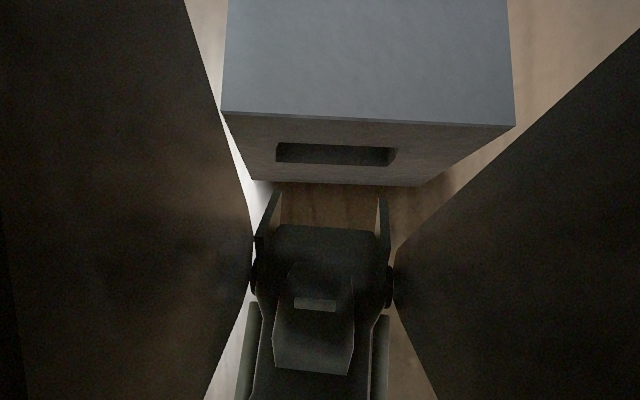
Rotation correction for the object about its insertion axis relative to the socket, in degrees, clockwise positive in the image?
+9
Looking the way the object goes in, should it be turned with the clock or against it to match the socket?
With it
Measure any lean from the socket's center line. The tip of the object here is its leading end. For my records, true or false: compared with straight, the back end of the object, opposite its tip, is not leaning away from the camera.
True
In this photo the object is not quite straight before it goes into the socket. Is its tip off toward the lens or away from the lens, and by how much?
Away from the lens, 9°
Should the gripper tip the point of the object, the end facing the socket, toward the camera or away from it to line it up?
Toward the camera
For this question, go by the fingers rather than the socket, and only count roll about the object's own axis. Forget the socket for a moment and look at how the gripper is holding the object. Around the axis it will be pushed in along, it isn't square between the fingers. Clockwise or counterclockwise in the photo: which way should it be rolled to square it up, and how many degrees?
clockwise, 9 degrees
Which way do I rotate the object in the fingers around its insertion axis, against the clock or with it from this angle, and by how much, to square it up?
With the clock, 9°
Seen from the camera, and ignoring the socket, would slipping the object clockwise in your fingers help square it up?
Yes
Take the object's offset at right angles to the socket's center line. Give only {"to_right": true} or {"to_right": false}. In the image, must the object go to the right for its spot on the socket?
{"to_right": true}
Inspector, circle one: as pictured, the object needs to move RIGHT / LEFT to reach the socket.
Right
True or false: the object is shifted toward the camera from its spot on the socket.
True
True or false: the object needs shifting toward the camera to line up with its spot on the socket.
False
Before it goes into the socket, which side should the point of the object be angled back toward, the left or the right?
It should be angled back toward the left.
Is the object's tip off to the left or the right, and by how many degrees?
The right, 4°
